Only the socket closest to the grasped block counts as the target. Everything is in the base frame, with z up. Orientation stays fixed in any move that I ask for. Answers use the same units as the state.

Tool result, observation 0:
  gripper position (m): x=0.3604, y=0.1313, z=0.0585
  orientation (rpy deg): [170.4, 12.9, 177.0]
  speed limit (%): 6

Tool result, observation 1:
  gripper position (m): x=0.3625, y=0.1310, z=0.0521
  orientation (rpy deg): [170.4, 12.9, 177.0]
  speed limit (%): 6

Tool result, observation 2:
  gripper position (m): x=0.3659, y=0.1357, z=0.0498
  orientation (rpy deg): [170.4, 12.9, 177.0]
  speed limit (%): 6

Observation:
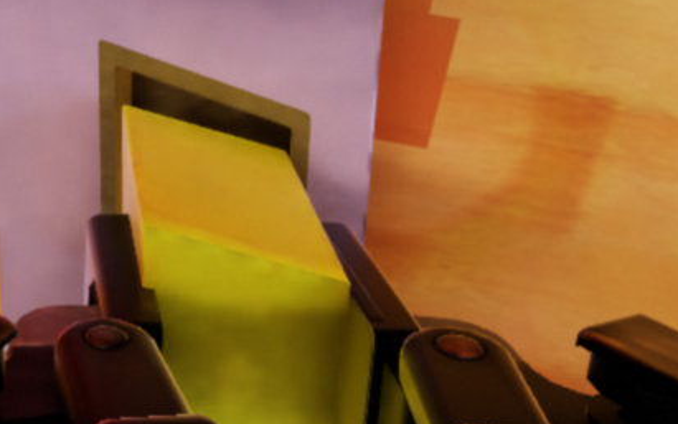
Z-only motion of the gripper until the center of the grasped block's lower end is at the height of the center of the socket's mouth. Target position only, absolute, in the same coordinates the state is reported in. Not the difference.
x=0.3659, y=0.1357, z=0.0458
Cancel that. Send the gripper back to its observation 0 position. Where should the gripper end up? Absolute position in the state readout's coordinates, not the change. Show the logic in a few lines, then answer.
Now at x=0.3659, y=0.1357, z=0.0498
Move by x=-0.0055, y=-0.0044, z=0.0087
x: 0.3659 - 0.0055 = 0.3604
y: 0.1357 - 0.0044 = 0.1313
z: 0.0498 + 0.0087 = 0.0585
Final answer: x=0.3604, y=0.1313, z=0.0585
